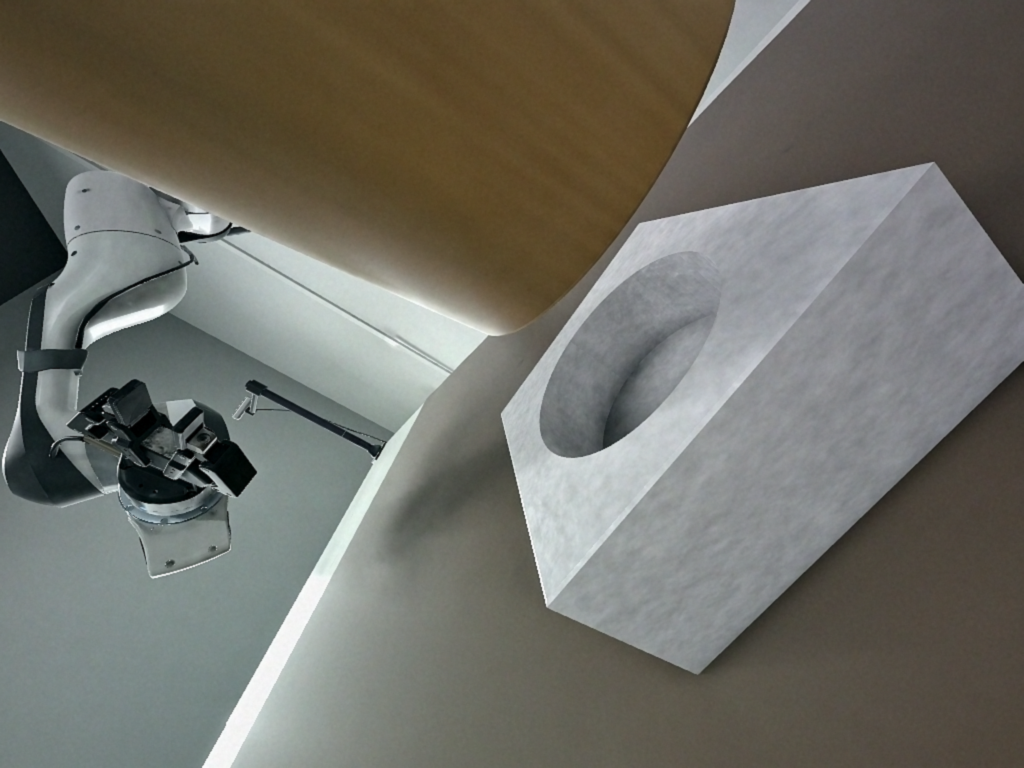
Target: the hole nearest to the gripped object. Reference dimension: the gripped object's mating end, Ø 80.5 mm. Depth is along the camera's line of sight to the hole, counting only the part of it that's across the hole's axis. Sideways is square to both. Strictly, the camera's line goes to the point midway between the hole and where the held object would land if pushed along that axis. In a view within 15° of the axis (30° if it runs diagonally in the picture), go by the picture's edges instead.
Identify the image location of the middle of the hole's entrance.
[611, 351]
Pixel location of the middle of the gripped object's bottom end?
[560, 172]
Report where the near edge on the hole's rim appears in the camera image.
[657, 409]
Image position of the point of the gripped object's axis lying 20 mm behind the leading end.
[482, 116]
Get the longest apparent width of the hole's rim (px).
250 px
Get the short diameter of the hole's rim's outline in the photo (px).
112 px
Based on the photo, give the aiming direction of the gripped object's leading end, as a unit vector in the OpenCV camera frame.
[0.85, 0.33, 0.42]
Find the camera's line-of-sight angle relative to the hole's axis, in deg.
64°
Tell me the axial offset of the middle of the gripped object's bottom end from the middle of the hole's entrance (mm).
53.7 mm
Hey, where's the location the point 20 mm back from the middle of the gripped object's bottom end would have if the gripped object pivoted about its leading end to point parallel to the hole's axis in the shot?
[486, 108]
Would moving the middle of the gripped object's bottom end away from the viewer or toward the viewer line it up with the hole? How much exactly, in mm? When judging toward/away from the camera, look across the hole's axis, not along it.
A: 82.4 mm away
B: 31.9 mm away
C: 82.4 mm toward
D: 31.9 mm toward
B
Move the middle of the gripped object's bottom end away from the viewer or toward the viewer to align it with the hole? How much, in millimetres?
Away, 31.9 mm
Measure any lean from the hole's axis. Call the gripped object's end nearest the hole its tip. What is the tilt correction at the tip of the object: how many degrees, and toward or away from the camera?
12° toward the camera
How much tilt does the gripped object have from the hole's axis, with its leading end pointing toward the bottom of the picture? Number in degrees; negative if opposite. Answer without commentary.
-6
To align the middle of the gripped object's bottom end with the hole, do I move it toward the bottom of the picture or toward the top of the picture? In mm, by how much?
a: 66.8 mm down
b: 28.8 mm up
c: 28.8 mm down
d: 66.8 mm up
c
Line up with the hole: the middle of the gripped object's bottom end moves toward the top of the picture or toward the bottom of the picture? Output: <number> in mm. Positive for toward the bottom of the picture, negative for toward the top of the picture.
28.8
